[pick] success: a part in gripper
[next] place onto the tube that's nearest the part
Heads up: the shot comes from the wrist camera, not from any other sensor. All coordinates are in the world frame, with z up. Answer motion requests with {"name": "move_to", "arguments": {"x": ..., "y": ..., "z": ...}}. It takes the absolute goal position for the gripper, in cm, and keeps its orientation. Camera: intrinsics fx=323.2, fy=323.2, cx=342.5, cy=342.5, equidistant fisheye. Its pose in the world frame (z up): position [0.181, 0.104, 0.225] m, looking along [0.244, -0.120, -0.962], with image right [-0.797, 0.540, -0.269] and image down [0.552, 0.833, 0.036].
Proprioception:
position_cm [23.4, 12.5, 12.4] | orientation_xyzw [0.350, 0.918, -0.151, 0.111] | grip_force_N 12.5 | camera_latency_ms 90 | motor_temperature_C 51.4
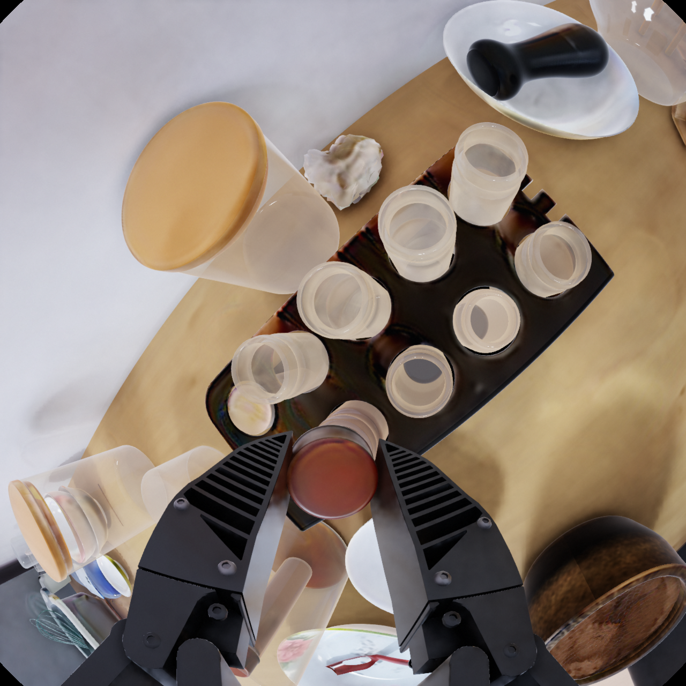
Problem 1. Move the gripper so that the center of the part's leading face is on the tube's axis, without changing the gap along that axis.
{"name": "move_to", "arguments": {"x": 23.4, "y": 12.5, "z": 12.4}}
